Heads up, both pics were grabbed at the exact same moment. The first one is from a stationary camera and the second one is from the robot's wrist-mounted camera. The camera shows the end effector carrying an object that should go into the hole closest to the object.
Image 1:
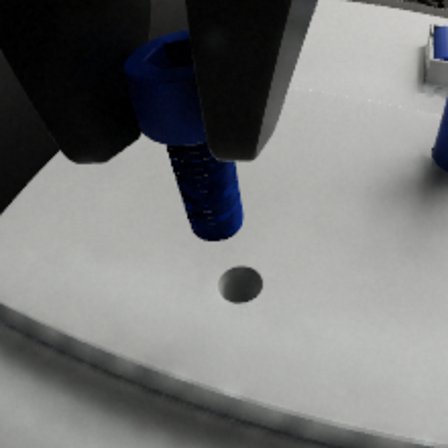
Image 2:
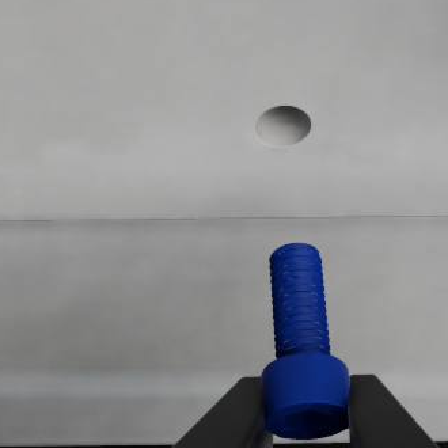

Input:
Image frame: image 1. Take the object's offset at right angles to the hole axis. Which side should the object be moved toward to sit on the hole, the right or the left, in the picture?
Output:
right
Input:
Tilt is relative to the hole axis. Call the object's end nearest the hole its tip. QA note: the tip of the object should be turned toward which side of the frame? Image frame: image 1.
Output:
Left
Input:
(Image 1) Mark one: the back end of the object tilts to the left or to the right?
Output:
left
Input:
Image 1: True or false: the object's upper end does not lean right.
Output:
true
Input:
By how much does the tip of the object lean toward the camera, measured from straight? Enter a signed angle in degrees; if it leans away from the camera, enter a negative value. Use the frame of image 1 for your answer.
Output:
-4°
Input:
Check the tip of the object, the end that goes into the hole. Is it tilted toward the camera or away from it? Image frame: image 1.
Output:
Away from it
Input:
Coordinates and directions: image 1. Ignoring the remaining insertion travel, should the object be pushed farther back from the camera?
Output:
Yes.
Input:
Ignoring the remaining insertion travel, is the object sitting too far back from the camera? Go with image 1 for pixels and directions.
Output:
No.
